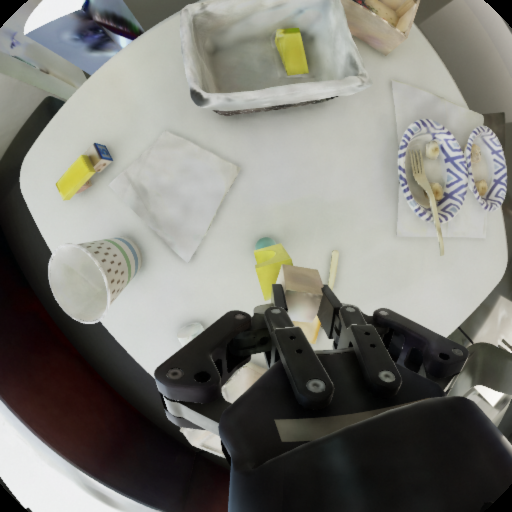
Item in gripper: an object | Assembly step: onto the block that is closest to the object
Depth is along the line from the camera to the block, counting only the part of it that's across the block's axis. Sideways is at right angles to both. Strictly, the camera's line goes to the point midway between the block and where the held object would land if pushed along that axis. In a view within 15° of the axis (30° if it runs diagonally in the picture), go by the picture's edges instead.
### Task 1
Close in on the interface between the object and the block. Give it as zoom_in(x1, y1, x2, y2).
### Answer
zoom_in(200, 230, 310, 340)
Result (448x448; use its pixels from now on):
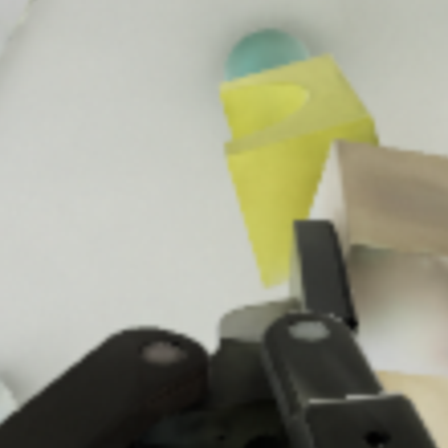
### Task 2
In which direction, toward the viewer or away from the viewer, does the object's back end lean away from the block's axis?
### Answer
away
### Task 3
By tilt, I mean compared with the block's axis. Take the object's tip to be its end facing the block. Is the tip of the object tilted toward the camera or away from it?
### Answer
toward
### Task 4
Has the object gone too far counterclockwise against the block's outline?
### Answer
No
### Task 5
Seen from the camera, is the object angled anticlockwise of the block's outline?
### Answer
No
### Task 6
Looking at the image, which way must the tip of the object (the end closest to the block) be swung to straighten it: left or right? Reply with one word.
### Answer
left
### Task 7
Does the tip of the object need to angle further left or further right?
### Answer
Further left
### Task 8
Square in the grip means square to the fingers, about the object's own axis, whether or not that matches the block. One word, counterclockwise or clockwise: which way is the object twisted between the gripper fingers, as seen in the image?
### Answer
clockwise
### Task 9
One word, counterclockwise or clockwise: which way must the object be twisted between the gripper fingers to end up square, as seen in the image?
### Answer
counterclockwise
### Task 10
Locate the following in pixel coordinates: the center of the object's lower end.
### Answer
(386, 208)
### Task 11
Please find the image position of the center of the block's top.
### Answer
(317, 205)
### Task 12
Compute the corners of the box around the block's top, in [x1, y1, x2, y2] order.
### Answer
[224, 115, 405, 290]
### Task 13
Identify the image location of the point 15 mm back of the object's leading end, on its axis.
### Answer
(397, 262)
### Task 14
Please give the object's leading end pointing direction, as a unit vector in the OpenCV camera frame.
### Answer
[-0.01, -0.55, 0.83]
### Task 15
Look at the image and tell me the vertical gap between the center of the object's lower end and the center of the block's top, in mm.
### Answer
8.1
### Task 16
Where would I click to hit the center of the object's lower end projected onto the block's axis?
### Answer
(322, 220)
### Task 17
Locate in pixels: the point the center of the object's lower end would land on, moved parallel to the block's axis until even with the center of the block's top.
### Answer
(378, 193)
